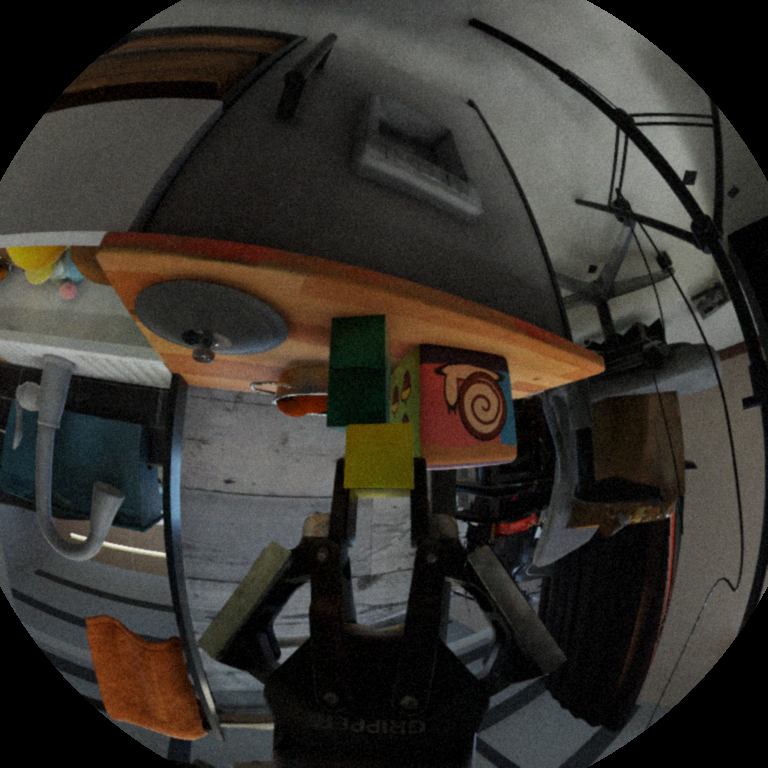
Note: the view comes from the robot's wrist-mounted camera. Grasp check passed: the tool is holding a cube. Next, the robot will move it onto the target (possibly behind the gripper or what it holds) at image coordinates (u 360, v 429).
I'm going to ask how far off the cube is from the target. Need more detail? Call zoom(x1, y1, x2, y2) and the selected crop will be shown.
zoom(280, 380, 460, 560)
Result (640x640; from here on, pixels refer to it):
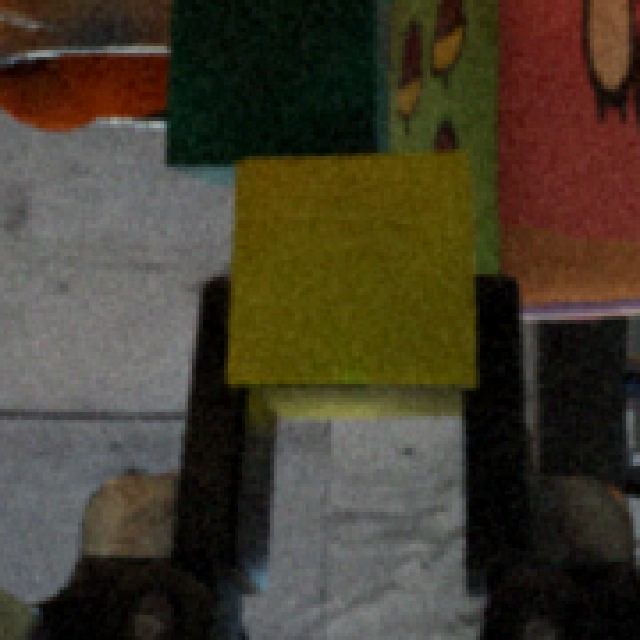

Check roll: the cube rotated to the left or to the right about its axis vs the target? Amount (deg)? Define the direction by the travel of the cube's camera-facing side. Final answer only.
Left, 2 degrees

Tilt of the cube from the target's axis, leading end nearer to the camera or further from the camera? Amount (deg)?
Further, 13 degrees

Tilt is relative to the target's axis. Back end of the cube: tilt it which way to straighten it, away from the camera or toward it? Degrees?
Away from the camera, 13°

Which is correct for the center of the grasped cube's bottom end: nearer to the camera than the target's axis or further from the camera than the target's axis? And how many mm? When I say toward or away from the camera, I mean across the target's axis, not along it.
Can't tell exactly from this view: somewhere between 22.0 mm nearer and 3.0 mm nearer. A closer look or another angle would help.

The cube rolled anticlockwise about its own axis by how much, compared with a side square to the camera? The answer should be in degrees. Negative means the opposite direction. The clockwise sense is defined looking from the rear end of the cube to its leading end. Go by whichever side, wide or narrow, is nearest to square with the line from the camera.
+6
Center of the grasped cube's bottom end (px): (364, 194)
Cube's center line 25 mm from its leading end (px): (363, 377)
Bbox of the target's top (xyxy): [163, 164, 390, 187]
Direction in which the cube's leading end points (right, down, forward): [0.00, -0.88, 0.48]
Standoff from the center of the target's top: 3.8 mm
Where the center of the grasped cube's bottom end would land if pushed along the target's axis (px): (364, 166)
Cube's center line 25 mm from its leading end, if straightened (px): (364, 379)
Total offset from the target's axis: 18.5 mm
